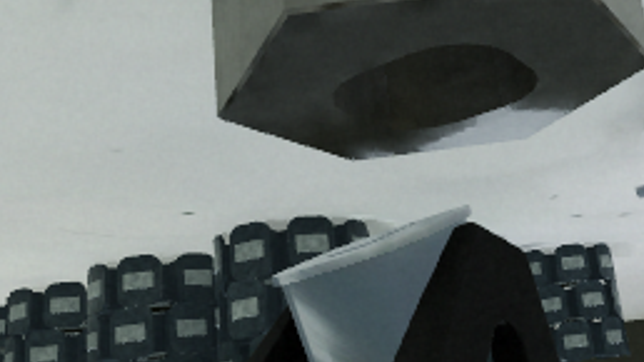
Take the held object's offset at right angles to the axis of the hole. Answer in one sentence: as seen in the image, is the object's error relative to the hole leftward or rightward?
Its error is leftward.

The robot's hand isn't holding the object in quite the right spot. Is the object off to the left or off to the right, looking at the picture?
It's off to the left.

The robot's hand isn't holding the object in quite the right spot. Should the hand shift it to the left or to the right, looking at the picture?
It should shift it to the right.

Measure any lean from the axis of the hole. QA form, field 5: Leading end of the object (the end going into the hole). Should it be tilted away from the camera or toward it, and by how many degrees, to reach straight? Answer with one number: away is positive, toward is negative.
15.2°

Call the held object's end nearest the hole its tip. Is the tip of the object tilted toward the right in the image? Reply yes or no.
no

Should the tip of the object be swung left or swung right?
It should be swung right.
